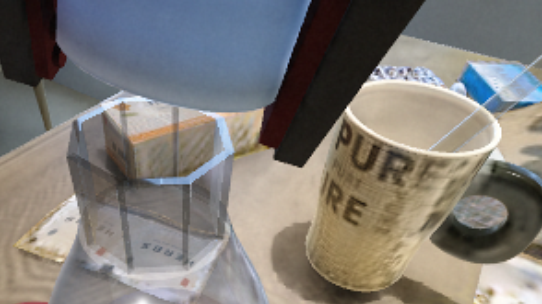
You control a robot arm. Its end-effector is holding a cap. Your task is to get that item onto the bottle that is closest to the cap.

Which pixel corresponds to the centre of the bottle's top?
[150, 135]
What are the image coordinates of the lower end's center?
[171, 67]
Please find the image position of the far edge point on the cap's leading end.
[166, 37]
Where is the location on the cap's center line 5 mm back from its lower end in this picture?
[178, 29]
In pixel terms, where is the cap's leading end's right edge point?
[272, 91]
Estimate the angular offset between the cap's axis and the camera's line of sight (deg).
74 degrees
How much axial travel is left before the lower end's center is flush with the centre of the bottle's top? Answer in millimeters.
9.0 mm
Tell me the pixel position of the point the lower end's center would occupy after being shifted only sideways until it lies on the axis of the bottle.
[147, 78]
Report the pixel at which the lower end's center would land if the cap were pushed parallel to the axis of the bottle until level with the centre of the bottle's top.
[171, 123]
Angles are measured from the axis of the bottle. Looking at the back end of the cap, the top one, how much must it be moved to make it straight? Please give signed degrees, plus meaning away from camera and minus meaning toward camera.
-6°
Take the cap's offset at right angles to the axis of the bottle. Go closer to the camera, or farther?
Closer.
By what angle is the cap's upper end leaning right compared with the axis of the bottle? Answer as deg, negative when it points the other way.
13
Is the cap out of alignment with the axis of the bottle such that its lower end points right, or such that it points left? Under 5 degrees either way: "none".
Left
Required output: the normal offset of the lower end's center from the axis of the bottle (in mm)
4.9 mm
